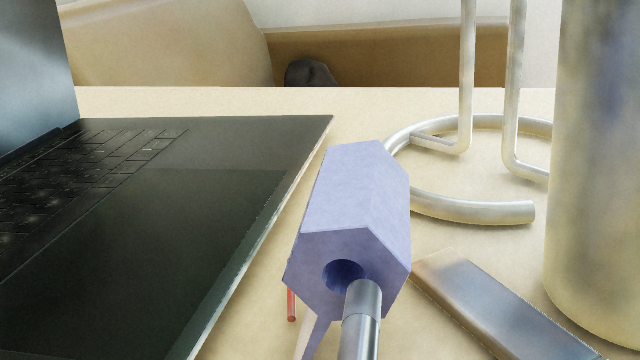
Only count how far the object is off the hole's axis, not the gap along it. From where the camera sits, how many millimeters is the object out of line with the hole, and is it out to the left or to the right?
5.7 mm, to the right

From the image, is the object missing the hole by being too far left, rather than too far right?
No

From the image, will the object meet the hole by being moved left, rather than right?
Yes

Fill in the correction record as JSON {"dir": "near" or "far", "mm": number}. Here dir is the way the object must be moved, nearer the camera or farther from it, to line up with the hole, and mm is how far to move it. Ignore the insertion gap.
{"dir": "near", "mm": 1.6}

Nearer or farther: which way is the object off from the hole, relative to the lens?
Farther

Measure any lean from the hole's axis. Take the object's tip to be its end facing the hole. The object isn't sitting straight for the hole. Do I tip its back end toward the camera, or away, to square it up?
Away

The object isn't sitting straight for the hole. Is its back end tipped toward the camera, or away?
Toward

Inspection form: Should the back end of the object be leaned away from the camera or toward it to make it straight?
The back end should be leaned 5.5° away from the camera.
